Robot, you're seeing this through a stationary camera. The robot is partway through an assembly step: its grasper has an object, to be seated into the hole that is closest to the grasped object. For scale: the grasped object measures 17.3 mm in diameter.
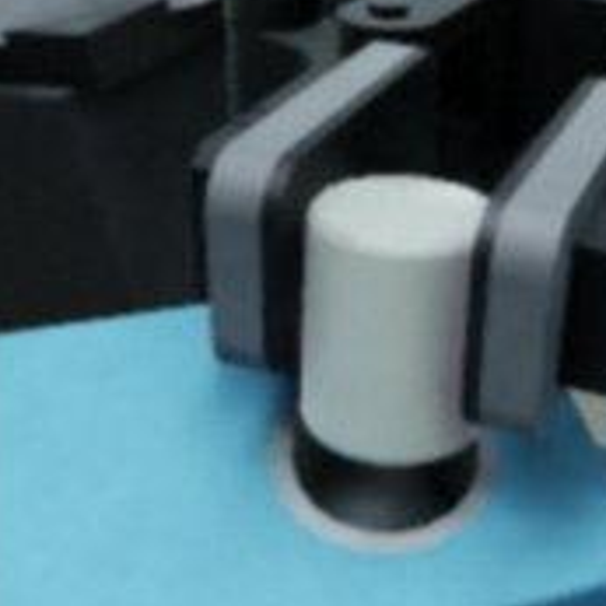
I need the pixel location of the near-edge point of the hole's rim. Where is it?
(377, 533)

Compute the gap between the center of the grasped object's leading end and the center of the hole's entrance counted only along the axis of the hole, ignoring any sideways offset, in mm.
5.1 mm

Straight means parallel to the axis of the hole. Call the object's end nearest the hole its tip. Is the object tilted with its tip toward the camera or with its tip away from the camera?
It's tilted 19° with its tip toward the camera.

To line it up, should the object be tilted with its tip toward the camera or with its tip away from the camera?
Tilt it 19° with its tip away from the camera.

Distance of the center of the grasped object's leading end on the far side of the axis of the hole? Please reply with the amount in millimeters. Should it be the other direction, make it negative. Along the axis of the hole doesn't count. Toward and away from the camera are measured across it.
0.3

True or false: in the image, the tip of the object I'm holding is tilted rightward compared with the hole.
True

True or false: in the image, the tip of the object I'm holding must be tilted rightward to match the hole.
False

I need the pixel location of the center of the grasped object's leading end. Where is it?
(394, 416)

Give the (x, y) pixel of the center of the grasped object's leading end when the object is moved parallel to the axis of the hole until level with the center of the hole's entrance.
(390, 449)

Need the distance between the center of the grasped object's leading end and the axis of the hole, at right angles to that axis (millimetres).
0.5 mm
